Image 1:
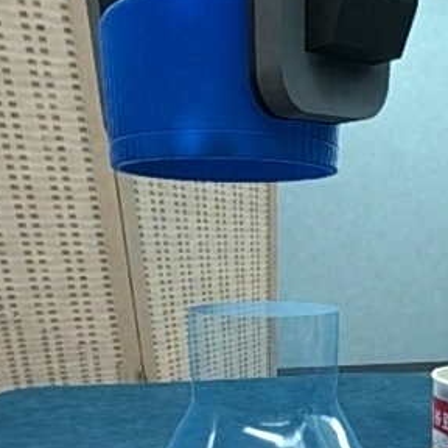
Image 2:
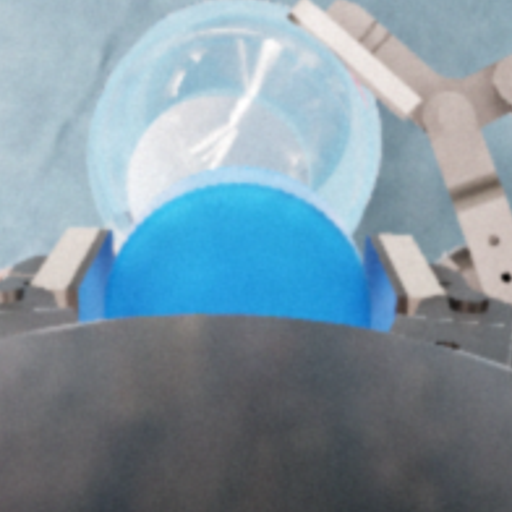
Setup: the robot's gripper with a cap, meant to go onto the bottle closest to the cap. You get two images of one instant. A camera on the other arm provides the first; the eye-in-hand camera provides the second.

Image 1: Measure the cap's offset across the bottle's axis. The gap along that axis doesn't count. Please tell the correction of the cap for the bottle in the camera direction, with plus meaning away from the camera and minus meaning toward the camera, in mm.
+12 mm
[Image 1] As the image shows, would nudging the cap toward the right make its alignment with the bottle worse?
No
